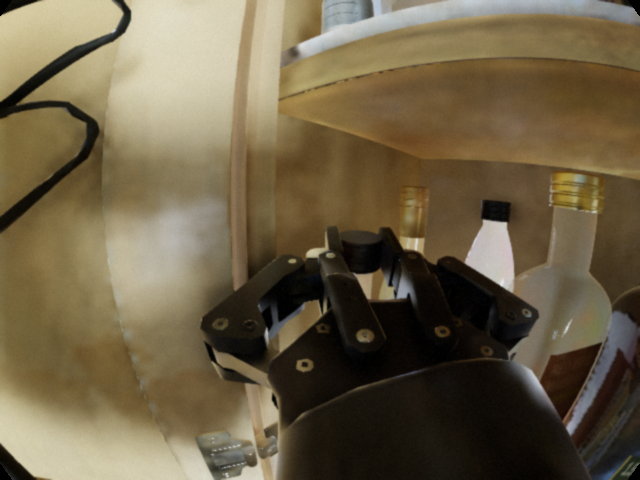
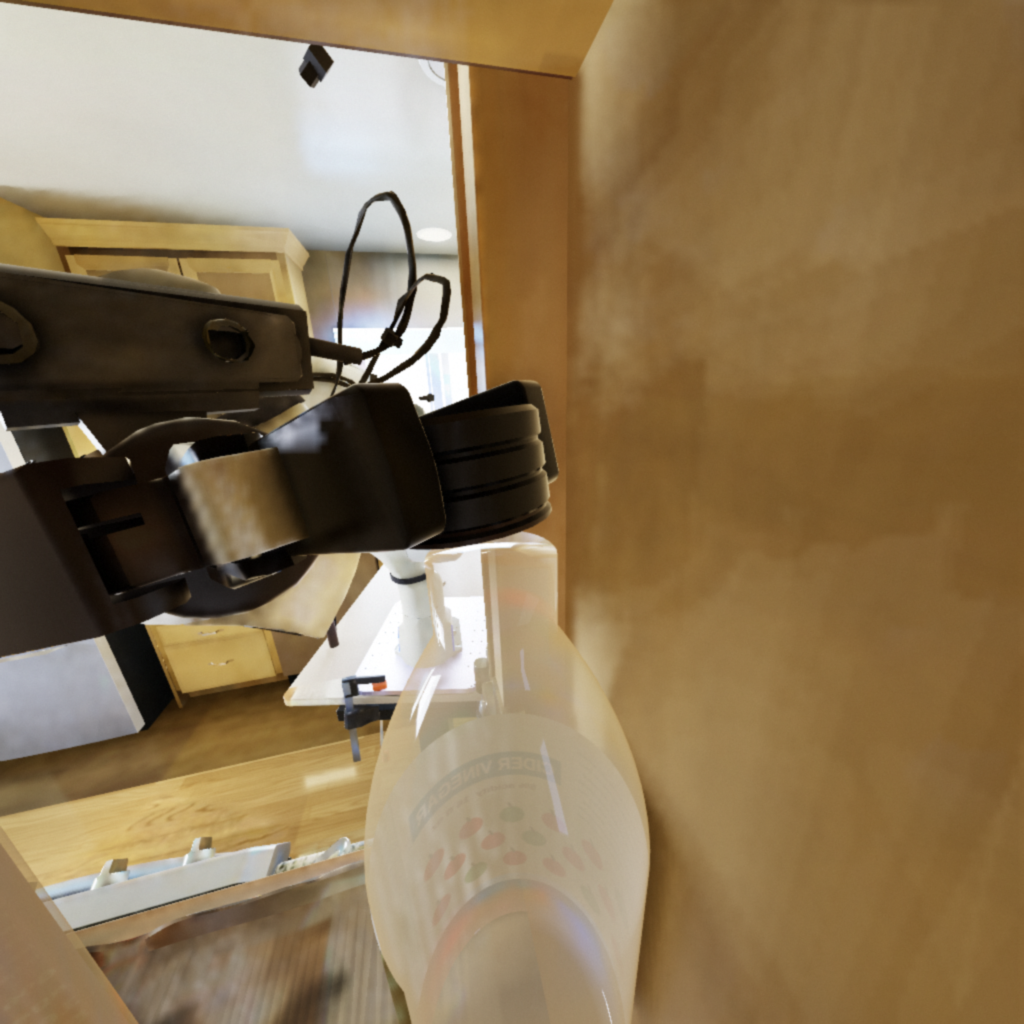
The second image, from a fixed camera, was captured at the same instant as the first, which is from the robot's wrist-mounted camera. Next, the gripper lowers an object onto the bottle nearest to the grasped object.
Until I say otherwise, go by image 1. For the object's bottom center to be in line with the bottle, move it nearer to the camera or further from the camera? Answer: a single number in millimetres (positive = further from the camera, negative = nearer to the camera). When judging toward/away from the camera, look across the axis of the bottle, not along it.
2

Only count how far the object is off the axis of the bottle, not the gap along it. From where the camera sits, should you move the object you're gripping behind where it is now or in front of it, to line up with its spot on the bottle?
Behind

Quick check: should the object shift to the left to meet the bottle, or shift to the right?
It should shift to the left.

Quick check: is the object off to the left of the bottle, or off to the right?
It's off to the right.

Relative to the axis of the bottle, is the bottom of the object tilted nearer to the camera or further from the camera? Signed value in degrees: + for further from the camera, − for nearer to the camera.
8

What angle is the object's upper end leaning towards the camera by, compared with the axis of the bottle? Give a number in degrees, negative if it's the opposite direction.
8
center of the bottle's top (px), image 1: (353, 272)
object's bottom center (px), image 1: (357, 264)
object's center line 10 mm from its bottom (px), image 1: (358, 249)
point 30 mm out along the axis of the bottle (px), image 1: (355, 227)
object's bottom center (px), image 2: (471, 521)
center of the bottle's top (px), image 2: (491, 553)
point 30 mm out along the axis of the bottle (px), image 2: (480, 387)
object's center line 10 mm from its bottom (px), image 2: (461, 467)
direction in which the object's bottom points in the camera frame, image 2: [0.15, 0.96, 0.24]
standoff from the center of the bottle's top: 7 mm
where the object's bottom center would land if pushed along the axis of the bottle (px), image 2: (474, 554)
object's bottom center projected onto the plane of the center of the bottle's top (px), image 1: (356, 274)

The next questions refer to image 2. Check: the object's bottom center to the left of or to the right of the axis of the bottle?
left

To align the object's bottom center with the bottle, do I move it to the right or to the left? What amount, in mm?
3 mm right
